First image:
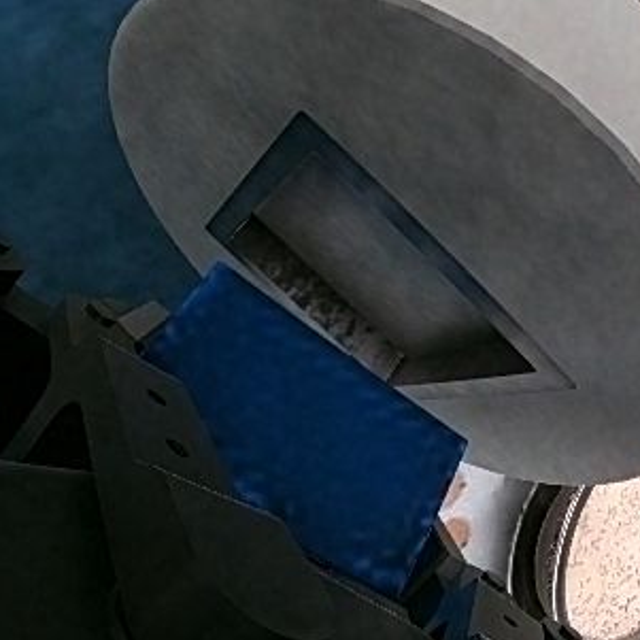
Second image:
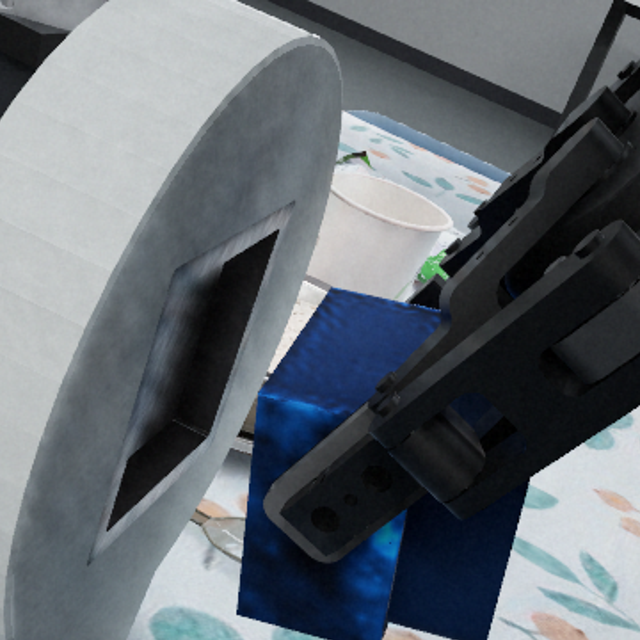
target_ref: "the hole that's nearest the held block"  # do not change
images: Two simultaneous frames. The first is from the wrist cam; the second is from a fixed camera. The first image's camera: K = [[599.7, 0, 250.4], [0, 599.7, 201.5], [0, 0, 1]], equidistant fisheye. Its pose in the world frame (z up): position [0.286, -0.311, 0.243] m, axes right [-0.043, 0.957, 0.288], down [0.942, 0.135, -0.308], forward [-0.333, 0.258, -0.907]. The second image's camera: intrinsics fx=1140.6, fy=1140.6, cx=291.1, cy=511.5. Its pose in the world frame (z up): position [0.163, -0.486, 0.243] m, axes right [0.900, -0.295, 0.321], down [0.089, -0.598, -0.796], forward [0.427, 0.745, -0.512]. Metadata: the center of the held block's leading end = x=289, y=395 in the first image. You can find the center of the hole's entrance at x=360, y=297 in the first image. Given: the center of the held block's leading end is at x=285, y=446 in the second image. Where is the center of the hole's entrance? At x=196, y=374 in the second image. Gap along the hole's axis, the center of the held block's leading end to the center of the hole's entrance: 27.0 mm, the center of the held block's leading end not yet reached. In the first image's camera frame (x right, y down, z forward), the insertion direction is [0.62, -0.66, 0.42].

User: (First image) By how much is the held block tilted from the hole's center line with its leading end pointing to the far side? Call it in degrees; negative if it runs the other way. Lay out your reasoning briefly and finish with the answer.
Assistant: If it were straight, the held block would be seen about 77° from end-on
It's seen about 66° from end-on
Its tail end leans 77 - 66 = 11° to the near side, so its leading end points to the far side
So: 11
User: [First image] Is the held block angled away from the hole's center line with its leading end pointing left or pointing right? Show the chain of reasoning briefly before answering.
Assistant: Leading end at x=289, y=395
20 mm back along its center line: x=246, y=463
If it were straight, that would be at x=236, y=460
The difference has a component of 9.5 px right
At about 4.4 px/mm, that's 9.5 / 4.4 = 2.2 mm
Its tail end leans asin(2.2 / 20) = 6° that way, so its leading end points left
So: left
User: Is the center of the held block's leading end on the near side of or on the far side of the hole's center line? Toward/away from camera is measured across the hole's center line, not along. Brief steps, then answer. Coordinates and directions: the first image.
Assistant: The first image: leading end at x=289, y=395, hole at x=360, y=297
The second image: leading end at x=285, y=446, hole at x=196, y=374
Let g be the gap along the axis, d the offset away from the first image's camera, and s the offset to the right in the first image
s ≈ 1.1 mm
In the first image it looks 28.6 mm out along the axis: 0.91 g + 0.42 d = 28.6
In the second image it looks 6.6 mm across the axis (down is positive): 0.74 d - 0.67 s = 6.6
Solving: g = 26.9 mm, d = 9.9 mm
So: far side
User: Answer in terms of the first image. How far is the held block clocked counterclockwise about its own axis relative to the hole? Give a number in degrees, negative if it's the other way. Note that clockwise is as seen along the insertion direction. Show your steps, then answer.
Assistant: Across its leading end, its midline runs from x=182, y=315 to x=391, y=465
Matched to the hole, that would run from x=186, y=311 to x=383, y=467
So it's rolled about 6° counterclockwise
So: 6
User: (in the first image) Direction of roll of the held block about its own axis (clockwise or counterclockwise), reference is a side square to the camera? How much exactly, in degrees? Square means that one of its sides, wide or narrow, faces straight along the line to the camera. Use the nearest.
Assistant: 12 deg clockwise
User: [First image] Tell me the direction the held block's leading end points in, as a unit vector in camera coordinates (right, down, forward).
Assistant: [0.51, -0.62, 0.60]
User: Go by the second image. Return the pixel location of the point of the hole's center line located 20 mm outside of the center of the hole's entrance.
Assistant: x=267, y=409
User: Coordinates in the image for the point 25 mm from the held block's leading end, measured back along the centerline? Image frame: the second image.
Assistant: x=381, y=470
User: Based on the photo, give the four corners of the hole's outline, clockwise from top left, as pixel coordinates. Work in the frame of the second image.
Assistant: x=178, y=290, x=280, y=227, x=209, y=436, x=104, y=534
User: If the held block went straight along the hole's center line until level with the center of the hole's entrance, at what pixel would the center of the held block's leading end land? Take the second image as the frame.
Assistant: x=191, y=401
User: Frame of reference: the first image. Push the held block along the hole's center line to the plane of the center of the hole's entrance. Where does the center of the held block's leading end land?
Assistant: x=353, y=312
